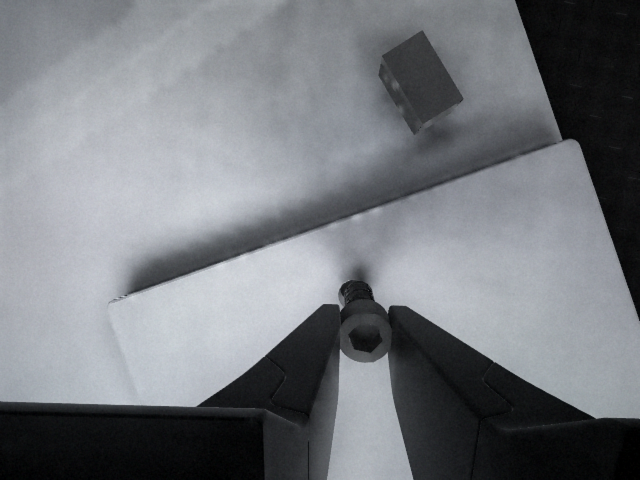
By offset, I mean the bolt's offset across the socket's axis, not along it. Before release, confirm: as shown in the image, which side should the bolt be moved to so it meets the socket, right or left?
Left
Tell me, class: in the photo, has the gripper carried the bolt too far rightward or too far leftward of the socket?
It has carried it too far rightward.
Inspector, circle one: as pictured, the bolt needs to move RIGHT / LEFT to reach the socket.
Left
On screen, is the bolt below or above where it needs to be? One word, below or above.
above
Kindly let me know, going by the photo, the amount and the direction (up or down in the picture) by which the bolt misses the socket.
Up, 1.1 mm
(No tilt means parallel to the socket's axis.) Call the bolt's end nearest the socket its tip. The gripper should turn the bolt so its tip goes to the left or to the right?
So the tip goes to the right.
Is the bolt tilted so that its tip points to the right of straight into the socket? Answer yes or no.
no
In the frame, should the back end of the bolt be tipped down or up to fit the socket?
up
